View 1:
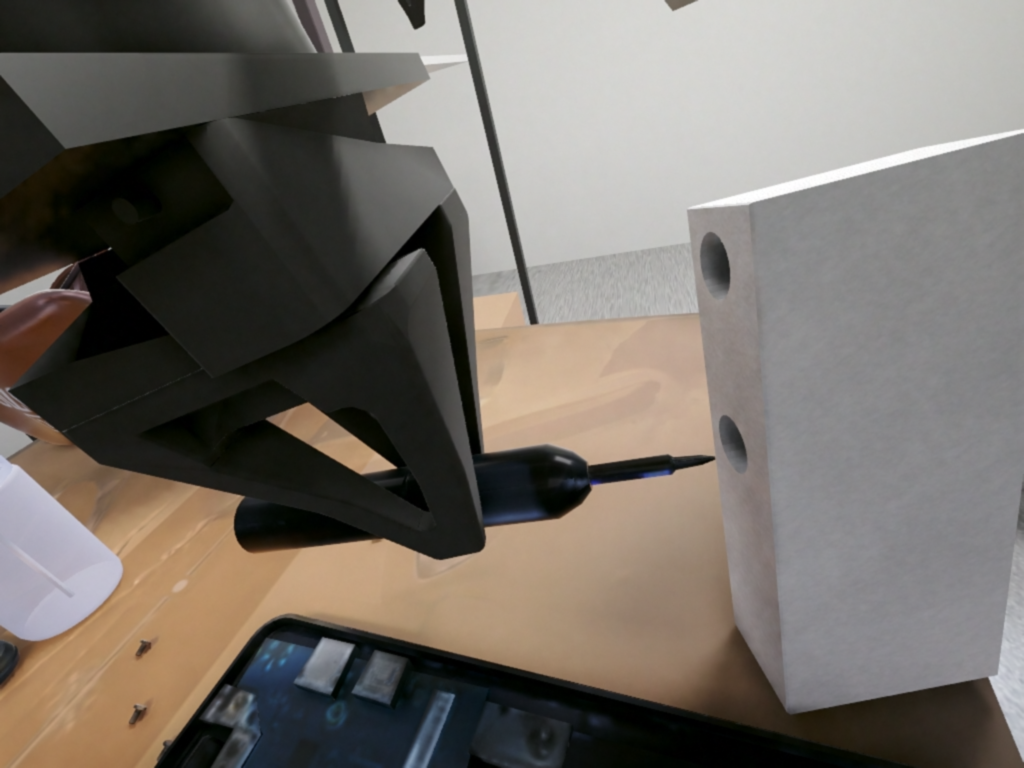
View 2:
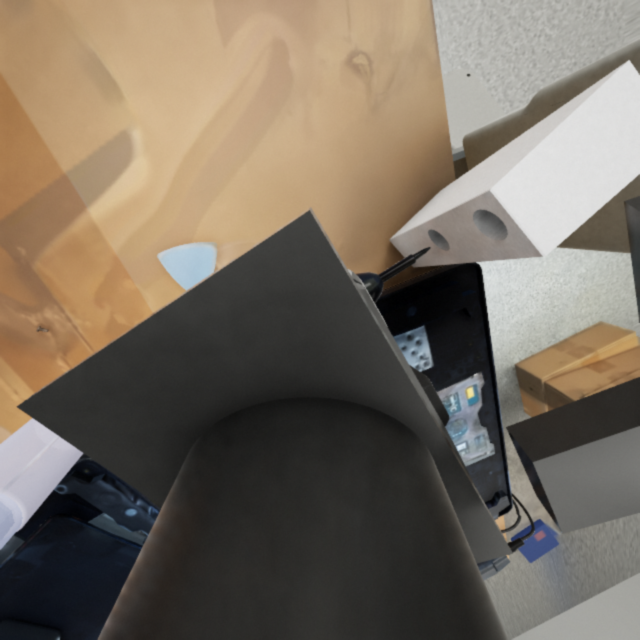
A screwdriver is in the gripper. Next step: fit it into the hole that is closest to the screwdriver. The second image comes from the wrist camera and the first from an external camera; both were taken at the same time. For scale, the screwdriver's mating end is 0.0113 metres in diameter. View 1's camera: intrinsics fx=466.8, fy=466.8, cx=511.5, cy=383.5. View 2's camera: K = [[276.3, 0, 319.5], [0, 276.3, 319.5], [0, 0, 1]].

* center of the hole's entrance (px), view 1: (732, 444)
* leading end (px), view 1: (715, 457)
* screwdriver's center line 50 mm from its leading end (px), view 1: (509, 486)
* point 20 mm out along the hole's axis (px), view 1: (646, 463)
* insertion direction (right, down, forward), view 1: [0.97, -0.23, -0.06]
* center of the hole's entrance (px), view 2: (438, 240)
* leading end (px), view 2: (430, 247)
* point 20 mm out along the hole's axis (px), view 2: (407, 268)
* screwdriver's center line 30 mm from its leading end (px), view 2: (378, 280)
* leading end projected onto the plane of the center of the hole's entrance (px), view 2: (436, 241)
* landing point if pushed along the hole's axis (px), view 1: (733, 453)

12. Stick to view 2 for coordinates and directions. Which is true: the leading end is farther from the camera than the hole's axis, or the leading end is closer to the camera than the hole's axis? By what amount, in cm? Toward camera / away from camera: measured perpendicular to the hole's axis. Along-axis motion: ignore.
farther, 0.24 cm

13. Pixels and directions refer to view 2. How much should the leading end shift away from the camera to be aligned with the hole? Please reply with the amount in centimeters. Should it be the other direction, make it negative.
-0.24

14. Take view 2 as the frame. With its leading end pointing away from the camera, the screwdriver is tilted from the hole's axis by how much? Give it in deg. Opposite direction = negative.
+1.1

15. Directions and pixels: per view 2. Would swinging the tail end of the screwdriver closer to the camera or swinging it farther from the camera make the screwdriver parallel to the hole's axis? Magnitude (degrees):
farther, 1.1°

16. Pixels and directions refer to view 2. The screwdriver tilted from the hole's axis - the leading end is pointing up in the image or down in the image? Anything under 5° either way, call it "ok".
down

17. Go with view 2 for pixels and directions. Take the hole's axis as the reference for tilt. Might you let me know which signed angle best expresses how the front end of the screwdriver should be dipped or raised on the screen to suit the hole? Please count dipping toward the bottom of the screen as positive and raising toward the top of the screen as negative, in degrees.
-11.0°

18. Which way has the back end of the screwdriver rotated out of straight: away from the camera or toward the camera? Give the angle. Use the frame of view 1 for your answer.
Away from the camera, 9.9°

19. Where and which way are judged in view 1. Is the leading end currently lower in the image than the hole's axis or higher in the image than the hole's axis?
lower
